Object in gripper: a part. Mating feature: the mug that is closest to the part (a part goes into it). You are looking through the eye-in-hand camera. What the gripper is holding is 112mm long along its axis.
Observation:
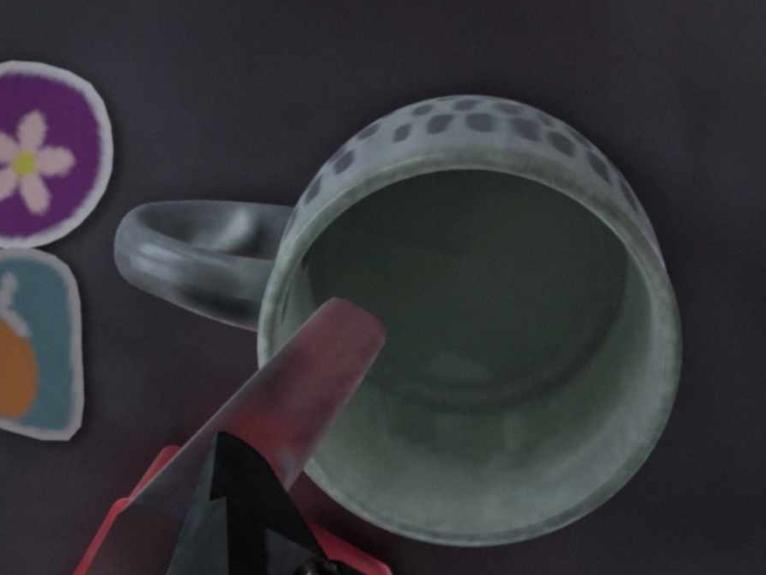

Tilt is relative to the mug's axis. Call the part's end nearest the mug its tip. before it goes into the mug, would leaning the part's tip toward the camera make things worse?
no

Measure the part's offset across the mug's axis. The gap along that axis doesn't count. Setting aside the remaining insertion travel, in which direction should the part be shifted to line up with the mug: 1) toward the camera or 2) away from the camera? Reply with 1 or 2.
2

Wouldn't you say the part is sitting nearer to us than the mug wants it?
Yes

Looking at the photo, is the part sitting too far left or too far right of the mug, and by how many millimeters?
Too far left, 26.3 mm

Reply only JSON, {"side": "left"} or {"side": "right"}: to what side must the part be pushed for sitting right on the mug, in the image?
{"side": "right"}

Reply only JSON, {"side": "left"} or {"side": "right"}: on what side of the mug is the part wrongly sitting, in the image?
{"side": "left"}

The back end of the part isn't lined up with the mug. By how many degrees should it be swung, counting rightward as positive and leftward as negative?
+6.8°
